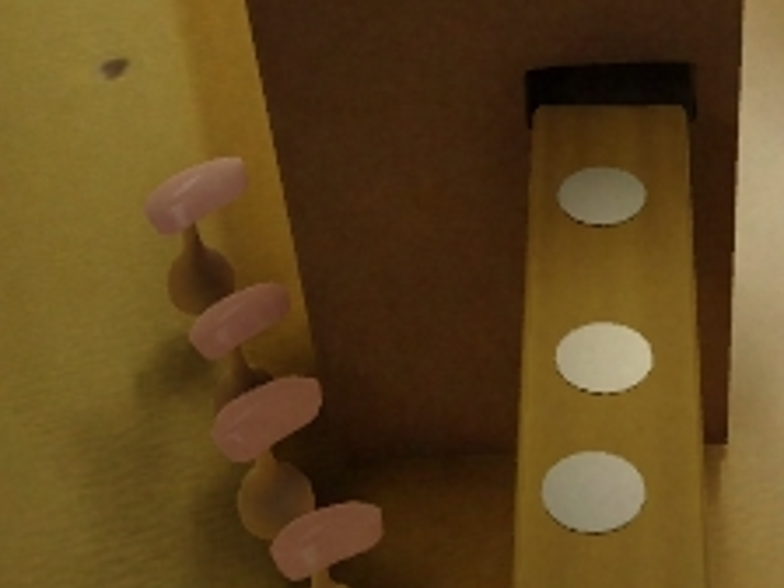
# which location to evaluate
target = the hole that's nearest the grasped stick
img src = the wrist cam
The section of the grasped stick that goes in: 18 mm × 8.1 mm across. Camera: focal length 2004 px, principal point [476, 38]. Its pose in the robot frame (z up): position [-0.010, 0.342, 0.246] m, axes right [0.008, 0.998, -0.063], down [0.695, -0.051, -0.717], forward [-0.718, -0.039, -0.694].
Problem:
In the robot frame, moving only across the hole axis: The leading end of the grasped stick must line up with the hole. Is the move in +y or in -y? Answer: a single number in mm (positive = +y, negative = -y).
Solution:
0.4
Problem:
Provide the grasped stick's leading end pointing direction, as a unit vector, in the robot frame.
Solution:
[-0.99, 0.05, -0.14]
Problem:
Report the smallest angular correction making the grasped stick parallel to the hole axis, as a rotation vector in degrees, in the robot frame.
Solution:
[0, 8, 3]
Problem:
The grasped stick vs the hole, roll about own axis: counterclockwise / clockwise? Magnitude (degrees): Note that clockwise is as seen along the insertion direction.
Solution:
Clockwise, 0.9°
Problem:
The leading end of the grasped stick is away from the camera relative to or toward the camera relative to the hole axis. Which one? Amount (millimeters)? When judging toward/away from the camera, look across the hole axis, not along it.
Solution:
Toward, 0.5 mm
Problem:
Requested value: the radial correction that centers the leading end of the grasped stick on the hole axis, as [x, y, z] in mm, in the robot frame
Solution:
[0.0, 0.4, -0.4]
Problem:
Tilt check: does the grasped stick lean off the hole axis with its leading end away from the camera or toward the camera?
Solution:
Away
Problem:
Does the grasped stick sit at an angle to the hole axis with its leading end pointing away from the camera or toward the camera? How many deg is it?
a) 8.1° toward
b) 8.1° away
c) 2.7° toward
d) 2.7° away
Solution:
b
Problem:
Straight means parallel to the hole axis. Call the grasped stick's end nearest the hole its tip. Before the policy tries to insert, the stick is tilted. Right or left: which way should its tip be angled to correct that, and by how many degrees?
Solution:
Left, 2.8 degrees
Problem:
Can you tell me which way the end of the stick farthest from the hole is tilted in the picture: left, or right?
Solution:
Left
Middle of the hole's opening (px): [610, 95]
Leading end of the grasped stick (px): [609, 129]
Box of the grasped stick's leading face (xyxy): [533, 103, 686, 154]
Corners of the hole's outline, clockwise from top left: [521, 67], [698, 58], [697, 122], [526, 131]
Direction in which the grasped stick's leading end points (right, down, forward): [0.05, -0.59, 0.80]
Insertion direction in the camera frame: [-0.01, -0.70, 0.72]
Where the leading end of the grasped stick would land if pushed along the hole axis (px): [607, 93]
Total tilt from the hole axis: 8.5°
